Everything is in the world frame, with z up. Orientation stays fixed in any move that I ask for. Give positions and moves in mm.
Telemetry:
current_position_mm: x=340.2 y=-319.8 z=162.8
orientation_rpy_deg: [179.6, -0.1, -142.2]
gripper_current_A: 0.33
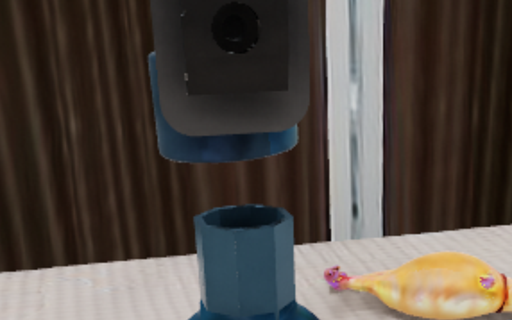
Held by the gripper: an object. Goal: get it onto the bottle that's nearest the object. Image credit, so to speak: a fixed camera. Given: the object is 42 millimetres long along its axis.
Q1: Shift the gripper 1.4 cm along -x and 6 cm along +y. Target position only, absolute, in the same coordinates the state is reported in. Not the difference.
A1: x=326.2 y=-259.8 z=162.8
